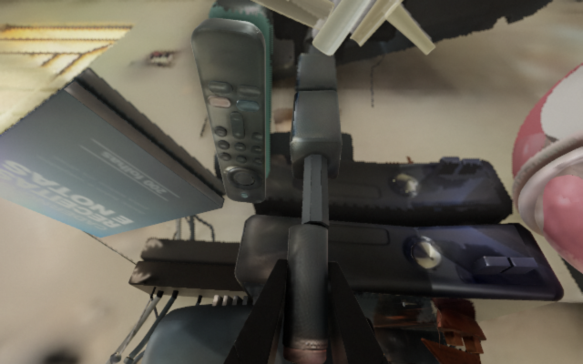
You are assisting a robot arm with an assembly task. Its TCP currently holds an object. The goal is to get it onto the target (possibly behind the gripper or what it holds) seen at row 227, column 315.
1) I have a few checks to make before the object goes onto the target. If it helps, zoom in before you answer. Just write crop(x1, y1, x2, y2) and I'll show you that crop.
crop(220, 180, 400, 360)
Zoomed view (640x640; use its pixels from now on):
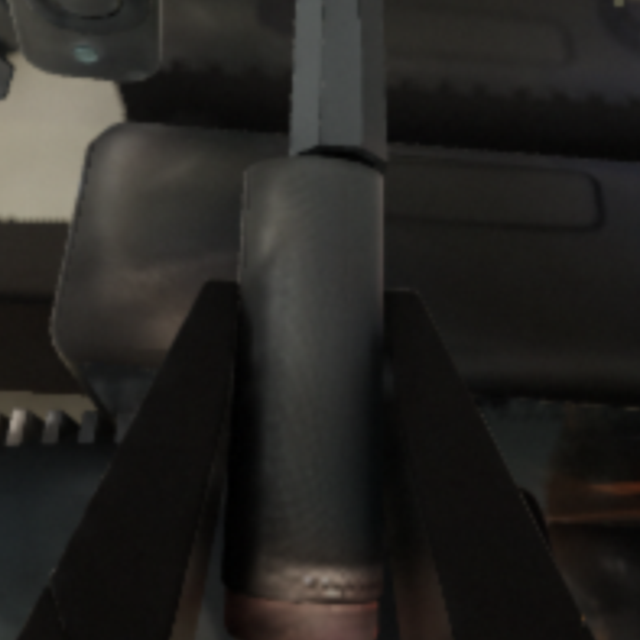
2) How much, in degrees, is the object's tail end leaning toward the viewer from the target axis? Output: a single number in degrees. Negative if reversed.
-9
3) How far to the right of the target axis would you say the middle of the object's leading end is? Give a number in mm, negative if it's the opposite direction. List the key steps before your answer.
Leading end at [313, 177], target at [337, 168]
Gap along the axis ≈ 1.7 mm
Pushed straight on, it lands at [313, 165]
Its miss has a component of 23.8 px to the left
Scale that way ≈ 8.0 px/mm
Offset = 23.8 / 8.0 = 3.0 mm
=> -3.0
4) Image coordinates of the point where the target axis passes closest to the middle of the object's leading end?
[337, 181]
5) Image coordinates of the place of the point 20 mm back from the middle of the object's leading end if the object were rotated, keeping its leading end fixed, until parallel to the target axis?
[309, 342]
